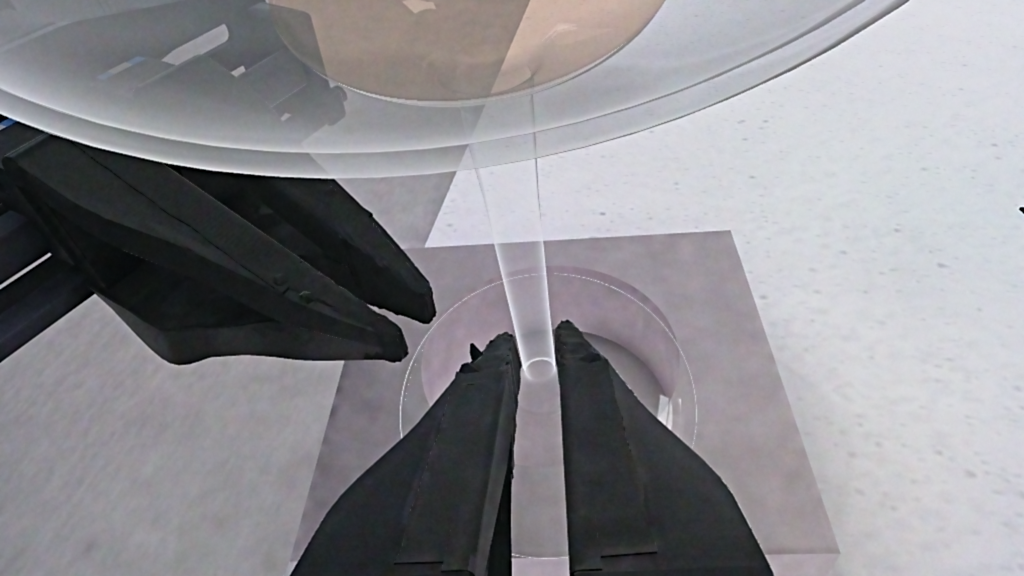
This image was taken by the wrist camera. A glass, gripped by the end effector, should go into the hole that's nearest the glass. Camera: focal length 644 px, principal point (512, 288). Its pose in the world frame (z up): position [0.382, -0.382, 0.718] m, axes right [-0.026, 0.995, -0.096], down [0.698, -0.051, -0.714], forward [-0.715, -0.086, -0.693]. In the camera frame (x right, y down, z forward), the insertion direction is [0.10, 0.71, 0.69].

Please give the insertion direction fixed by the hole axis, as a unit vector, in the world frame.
[0.00, 0.00, -1.00]
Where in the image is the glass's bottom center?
(545, 402)
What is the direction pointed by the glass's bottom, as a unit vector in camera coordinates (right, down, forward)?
[0.09, 0.50, 0.86]
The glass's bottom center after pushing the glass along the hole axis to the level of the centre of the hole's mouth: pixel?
(547, 424)
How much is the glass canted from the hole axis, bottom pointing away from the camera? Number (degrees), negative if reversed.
16
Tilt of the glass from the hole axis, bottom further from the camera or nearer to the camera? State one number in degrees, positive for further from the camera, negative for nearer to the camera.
16
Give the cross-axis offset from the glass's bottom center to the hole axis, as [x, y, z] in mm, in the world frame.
[-26.0, 0.5, 0.0]
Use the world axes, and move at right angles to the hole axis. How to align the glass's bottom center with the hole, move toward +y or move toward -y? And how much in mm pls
+y, 0.5 mm
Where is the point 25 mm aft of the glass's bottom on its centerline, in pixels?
(540, 365)
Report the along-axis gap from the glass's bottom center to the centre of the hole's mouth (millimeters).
10.2 mm
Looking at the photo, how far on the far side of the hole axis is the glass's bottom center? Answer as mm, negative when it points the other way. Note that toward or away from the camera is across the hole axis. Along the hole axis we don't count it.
-26.0
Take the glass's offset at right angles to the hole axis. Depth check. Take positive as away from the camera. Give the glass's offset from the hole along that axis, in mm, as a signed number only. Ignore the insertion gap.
-26.0
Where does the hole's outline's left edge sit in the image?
(421, 363)
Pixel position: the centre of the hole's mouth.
(548, 352)
